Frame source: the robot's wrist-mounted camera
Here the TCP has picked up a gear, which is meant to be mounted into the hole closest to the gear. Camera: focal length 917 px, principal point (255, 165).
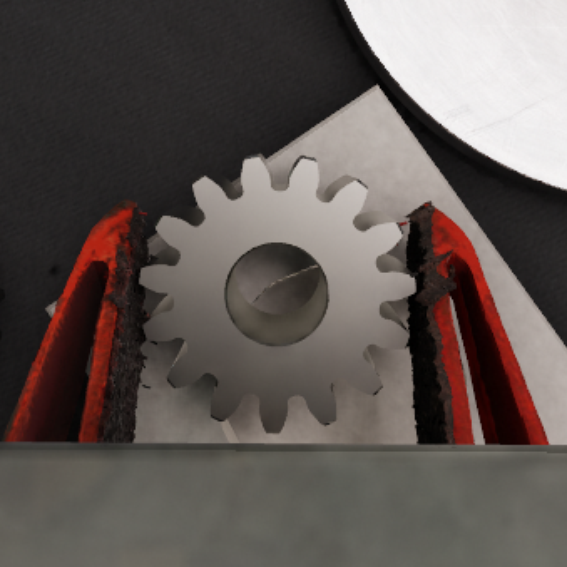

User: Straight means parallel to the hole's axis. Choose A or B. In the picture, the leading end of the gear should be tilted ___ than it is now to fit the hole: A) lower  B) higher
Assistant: A

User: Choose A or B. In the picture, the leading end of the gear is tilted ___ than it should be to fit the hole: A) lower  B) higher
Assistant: B

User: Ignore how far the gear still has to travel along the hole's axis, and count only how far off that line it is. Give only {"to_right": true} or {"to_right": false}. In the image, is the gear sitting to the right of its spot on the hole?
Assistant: {"to_right": false}

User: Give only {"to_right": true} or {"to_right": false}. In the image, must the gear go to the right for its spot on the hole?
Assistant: {"to_right": true}

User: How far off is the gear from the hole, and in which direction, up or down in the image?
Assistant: 20.8 mm up

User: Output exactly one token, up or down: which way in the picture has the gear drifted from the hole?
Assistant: up
